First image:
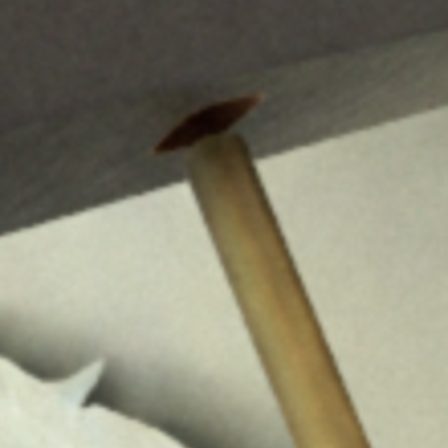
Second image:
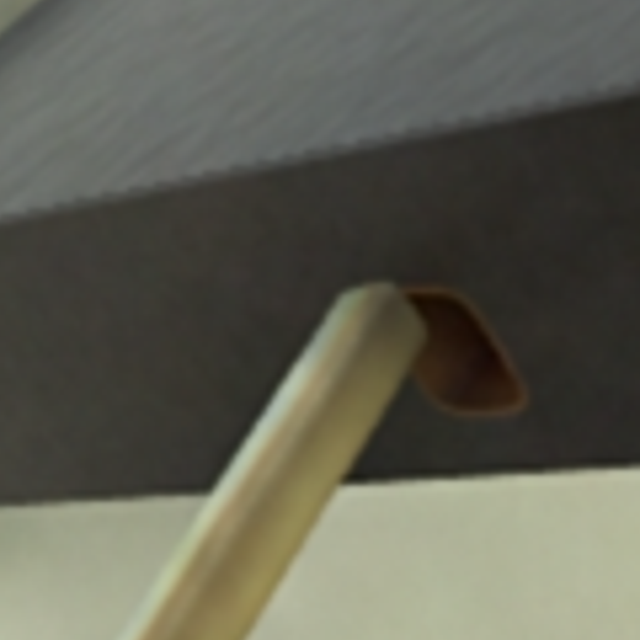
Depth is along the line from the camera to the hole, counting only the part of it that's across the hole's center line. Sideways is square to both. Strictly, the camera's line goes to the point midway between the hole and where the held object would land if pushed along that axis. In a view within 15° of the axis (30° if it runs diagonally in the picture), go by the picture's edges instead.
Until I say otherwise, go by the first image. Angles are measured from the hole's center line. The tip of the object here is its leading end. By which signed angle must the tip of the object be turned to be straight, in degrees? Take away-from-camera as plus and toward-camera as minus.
-9°
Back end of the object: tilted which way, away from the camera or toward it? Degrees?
Toward the camera, 9°
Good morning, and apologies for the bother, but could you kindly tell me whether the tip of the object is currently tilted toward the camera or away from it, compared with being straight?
Away
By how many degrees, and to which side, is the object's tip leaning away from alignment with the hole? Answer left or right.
5 degrees, right
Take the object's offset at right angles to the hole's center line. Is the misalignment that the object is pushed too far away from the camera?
Yes
